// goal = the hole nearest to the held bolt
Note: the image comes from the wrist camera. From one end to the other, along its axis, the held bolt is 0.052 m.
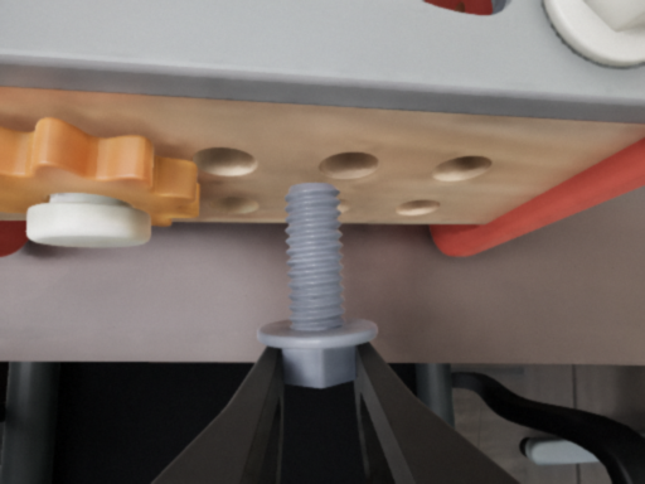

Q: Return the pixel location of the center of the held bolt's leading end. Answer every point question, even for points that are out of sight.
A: (313, 187)

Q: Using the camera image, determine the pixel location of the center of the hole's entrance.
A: (348, 166)

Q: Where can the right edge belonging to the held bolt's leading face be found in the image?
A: (339, 185)

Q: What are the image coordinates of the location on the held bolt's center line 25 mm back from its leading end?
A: (317, 276)

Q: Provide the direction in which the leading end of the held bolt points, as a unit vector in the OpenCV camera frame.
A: [-0.04, -1.00, 0.05]

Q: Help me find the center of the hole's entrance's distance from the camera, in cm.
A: 11.2 cm

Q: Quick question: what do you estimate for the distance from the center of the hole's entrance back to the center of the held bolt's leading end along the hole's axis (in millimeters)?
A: 7

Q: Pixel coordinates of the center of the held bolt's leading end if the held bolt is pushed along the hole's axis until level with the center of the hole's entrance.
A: (313, 164)

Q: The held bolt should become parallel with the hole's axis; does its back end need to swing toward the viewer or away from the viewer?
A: Toward

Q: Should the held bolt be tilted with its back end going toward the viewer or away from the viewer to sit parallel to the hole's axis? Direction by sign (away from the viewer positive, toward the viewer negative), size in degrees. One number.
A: -12

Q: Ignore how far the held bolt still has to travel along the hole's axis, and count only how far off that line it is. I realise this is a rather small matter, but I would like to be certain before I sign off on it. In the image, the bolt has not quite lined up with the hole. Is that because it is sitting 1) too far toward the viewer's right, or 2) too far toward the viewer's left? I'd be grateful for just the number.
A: 2

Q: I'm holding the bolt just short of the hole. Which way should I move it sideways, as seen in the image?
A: Right.

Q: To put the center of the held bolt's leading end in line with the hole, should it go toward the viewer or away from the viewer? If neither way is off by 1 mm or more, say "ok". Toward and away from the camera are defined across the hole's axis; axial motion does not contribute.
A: Away

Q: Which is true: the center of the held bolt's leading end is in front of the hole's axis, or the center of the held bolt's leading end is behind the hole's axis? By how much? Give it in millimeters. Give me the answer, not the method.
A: 2 mm in front
